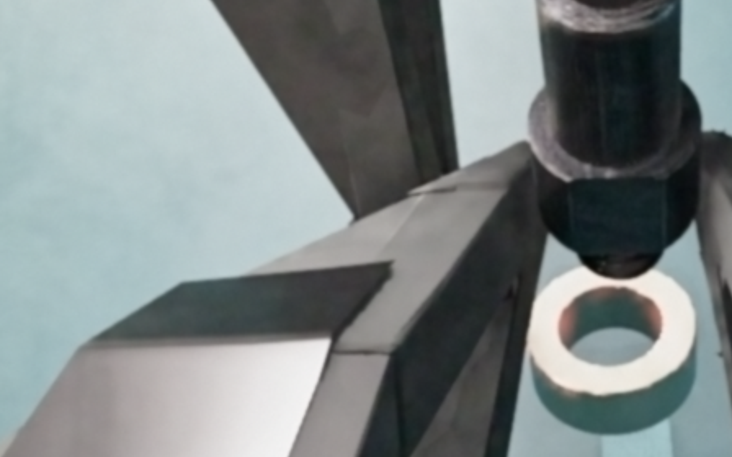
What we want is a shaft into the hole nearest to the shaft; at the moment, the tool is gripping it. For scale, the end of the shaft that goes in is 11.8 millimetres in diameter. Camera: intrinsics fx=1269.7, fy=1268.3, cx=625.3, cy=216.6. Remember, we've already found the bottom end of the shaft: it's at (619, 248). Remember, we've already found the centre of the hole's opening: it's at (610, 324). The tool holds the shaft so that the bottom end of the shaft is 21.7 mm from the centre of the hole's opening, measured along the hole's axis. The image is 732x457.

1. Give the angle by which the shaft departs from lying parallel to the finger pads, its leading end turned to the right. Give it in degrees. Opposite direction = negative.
0

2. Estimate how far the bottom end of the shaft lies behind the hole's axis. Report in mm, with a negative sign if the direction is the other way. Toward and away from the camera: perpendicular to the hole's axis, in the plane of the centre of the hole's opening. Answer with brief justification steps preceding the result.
Leading end at (619, 248), hole at (610, 324)
Gap along the axis ≈ 21.7 mm
Pushed straight in, it lands at (627, 352)
Its miss has a component of 29.3 px toward the viewer
Scale that way ≈ 5.37 px/mm
Offset = 29.3 / 5.37 = 5.5 mm
Answer: -5.5

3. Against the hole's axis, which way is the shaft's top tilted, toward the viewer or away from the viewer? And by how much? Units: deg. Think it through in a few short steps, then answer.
Leading end at (619, 248)
30 mm back along its center line: (611, 97)
If it were straight, that would be at (605, 68)
The difference has a component of 26.6 px toward the viewer
At about 5.62 px/mm, that's 26.6 / 5.62 = 4.7 mm
Its top leans asin(4.7 / 30) = 9° that way, so its leading end points away from the viewer
Answer: toward, 9°
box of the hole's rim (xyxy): [557, 285, 663, 366]
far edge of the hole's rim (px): (607, 285)
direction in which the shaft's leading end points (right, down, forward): [0.02, 0.58, 0.81]
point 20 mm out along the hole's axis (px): (602, 229)
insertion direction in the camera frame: [0.05, 0.70, 0.71]
